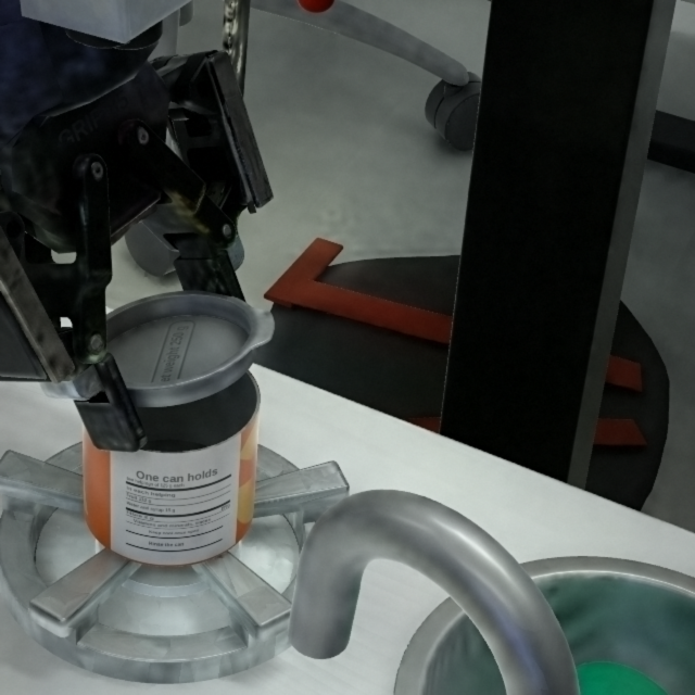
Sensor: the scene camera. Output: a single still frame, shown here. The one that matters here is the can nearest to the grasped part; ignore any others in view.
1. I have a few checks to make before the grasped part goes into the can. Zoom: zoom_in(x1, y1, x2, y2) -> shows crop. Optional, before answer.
zoom_in(0, 230, 320, 550)
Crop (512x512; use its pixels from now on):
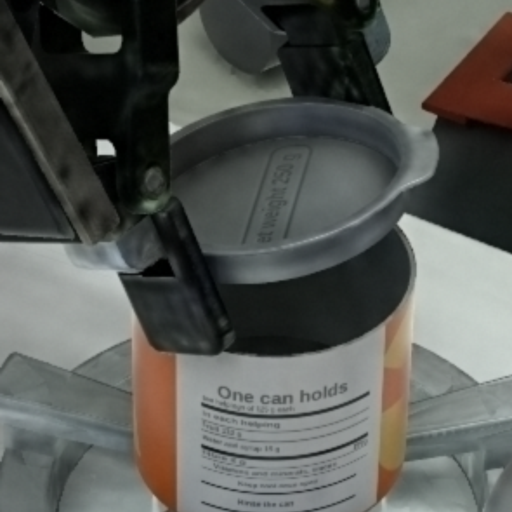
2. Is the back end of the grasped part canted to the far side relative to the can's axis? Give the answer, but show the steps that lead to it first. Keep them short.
Bottom at (276, 208)
10 mm back along its center line: (269, 169)
If it were straight, that would be at (277, 172)
The difference has a component of 3.1 px to the far side
At about 2.74 px/mm, that's 3.1 / 2.74 = 1.1 mm
Its back end leans asin(1.1 / 10) = 6° that way, so its bottom points to the near side
Final answer: Yes
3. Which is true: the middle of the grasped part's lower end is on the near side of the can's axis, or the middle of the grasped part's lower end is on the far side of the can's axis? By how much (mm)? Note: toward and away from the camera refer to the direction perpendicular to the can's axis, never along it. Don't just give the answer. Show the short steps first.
Bottom at (276, 208), can at (274, 265)
Gap along the axis ≈ 15.8 mm
Pushed straight in, it lands at (275, 263)
Its miss has a component of 2.5 px to the far side
Scale that way ≈ 2.79 px/mm
Offset = 2.5 / 2.79 = 0.9 mm
Final answer: Far side, 0.9 mm
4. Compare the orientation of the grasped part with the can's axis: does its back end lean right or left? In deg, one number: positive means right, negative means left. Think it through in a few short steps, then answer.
Bottom at (276, 208)
10 mm back along its center line: (269, 169)
If it were straight, that would be at (277, 172)
The difference has a component of 8.6 px left
At about 4.53 px/mm, that's 8.6 / 4.53 = 1.9 mm
Its back end leans asin(1.9 / 10) = 11° that way, so its bottom points right
Final answer: -11
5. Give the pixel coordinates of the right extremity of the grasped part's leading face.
(410, 188)
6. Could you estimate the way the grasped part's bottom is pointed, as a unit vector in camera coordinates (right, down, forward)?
[0.13, 0.85, 0.52]
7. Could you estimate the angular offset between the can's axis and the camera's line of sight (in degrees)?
51°
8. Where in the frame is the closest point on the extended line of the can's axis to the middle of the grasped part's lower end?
(275, 210)
